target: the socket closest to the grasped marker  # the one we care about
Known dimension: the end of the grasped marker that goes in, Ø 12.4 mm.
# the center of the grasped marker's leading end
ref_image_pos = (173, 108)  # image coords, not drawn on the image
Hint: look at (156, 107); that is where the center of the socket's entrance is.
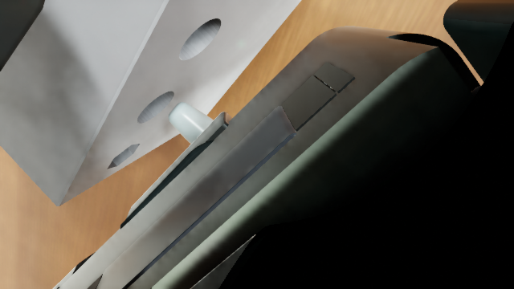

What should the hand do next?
Tilt the grasped marker's rear end 8 degrees to the left and 18 degrees toward the viewer, pivoting on its leading end. Move the grasped marker 3.7 mm to the left. Then guide it straight in.
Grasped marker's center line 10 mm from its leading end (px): (197, 128)
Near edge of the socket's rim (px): (150, 102)
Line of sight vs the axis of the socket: 74 degrees
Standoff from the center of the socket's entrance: 4.0 mm
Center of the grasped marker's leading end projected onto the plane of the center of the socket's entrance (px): (164, 99)
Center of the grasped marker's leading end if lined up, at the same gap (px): (164, 116)
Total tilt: 20 degrees
